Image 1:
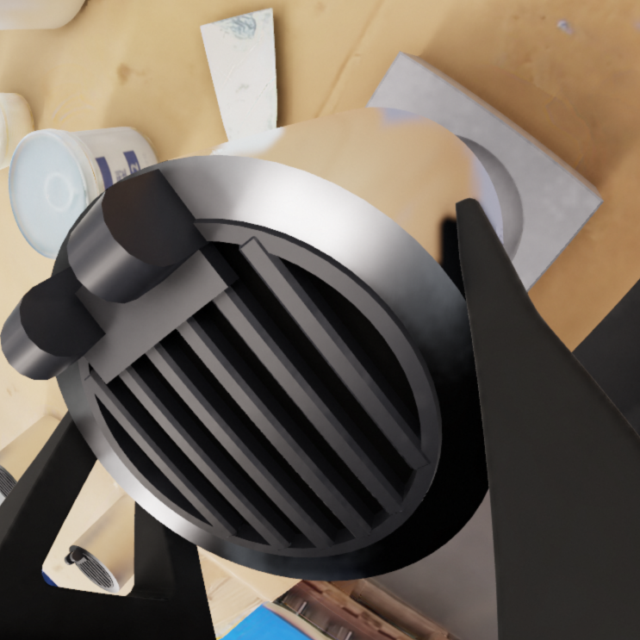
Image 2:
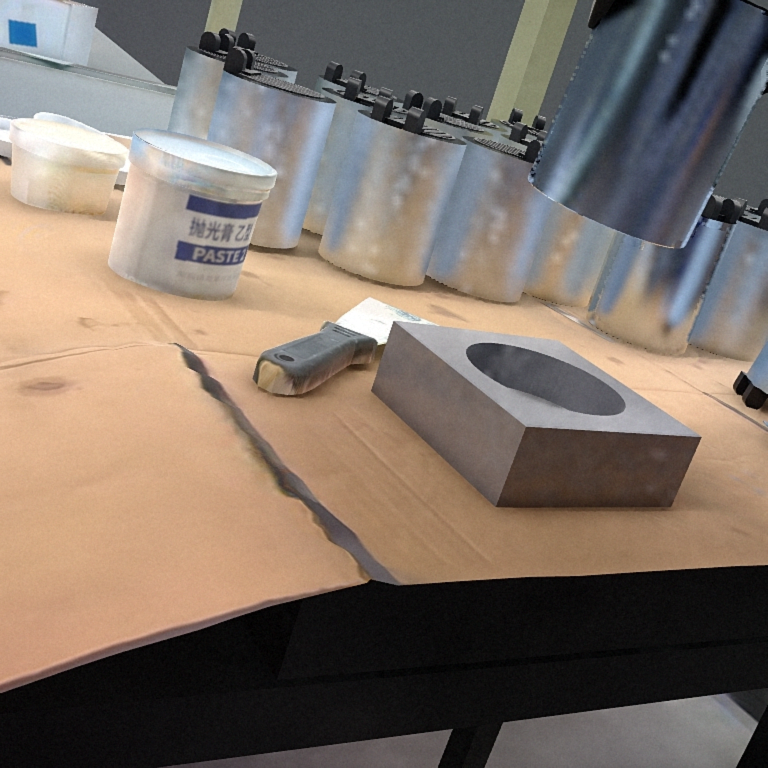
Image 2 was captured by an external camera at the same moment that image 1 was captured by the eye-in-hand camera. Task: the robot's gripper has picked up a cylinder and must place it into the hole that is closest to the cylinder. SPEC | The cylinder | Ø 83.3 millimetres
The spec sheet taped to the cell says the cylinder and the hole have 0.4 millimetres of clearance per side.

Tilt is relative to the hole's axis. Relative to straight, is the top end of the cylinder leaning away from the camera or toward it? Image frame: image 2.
It leans 2 degrees toward the camera.
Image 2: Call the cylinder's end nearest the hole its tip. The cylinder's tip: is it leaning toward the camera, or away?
away
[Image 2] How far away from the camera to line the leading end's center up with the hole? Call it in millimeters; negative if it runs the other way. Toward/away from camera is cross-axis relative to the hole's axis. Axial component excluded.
-15.2
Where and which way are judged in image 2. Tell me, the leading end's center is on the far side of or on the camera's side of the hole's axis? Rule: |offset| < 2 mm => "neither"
far side
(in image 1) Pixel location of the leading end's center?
(378, 231)
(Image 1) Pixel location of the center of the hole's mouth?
(437, 218)
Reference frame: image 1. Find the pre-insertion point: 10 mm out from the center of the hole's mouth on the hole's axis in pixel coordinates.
(433, 222)
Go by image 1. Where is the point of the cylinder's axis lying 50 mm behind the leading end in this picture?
(337, 285)
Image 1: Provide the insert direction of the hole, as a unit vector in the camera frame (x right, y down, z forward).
[0.39, -0.39, 0.84]
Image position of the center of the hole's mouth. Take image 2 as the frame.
(545, 377)
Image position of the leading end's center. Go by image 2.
(605, 210)
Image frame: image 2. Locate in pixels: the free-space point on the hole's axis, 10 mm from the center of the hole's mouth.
(552, 359)
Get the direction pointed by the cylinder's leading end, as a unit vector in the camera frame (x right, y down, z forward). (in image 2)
[-0.35, 0.86, 0.37]
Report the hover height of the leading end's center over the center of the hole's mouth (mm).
85.6 mm
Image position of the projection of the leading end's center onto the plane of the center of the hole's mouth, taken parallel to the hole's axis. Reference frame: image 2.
(546, 368)
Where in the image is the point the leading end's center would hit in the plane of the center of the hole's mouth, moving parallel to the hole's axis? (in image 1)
(429, 188)
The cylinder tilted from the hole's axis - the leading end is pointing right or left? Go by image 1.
left
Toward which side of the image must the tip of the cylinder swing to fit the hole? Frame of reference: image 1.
Right
